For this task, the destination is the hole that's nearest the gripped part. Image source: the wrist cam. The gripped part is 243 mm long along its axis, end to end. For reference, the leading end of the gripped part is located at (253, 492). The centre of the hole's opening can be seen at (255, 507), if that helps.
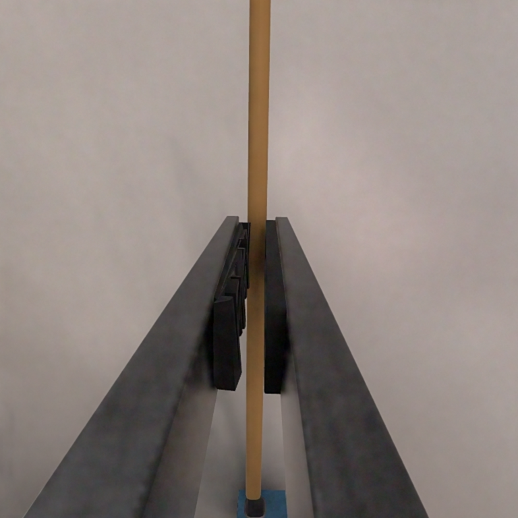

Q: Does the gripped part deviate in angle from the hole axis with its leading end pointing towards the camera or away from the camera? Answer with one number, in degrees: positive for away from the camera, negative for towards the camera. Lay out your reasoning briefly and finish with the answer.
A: Leading end at (253, 492)
50 mm back along its center line: (254, 409)
If it were straight, that would be at (253, 395)
The difference has a component of 12.5 px towards the camera
At about 1.57 px/mm, that's 12.5 / 1.57 = 8.0 mm
Its tail end leans asin(8.0 / 50) = 9° that way, so its leading end points away from the camera
Final answer: 9

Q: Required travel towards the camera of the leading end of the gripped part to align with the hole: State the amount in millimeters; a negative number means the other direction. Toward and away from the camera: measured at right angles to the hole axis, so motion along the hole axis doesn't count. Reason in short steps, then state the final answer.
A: Leading end at (253, 492), hole at (255, 507)
Gap along the axis ≈ 7.5 mm
Pushed straight in, it lands at (253, 506)
Its miss has a component of 1.0 px away from the camera
Scale that way ≈ 2.26 px/mm
Offset = 1.0 / 2.26 = 0.4 mm
Final answer: 0.4
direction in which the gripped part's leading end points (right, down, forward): [-0.02, 0.96, 0.29]
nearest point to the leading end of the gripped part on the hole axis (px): (255, 493)
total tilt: 9°
